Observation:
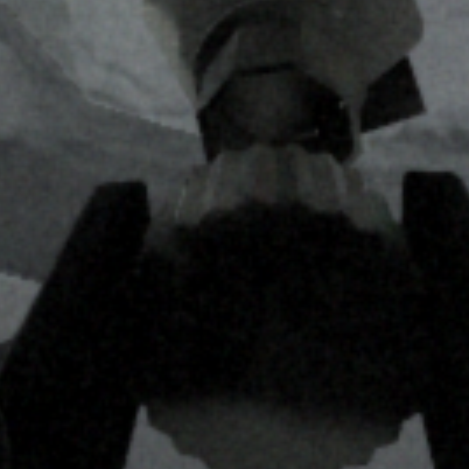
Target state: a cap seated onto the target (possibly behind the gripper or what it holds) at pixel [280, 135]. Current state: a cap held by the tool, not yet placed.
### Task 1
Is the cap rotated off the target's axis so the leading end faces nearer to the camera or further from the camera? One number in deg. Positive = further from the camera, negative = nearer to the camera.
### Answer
18
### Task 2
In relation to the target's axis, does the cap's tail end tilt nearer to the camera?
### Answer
yes
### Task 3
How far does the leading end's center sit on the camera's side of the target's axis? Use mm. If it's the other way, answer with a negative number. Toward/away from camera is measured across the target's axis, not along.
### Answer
0.2
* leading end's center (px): [273, 268]
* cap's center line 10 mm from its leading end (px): [273, 307]
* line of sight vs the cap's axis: 25°
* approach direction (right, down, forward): [0.09, -0.50, 0.86]
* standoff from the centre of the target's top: 30.7 mm
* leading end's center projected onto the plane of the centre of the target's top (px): [275, 134]
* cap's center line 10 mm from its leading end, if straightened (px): [272, 330]
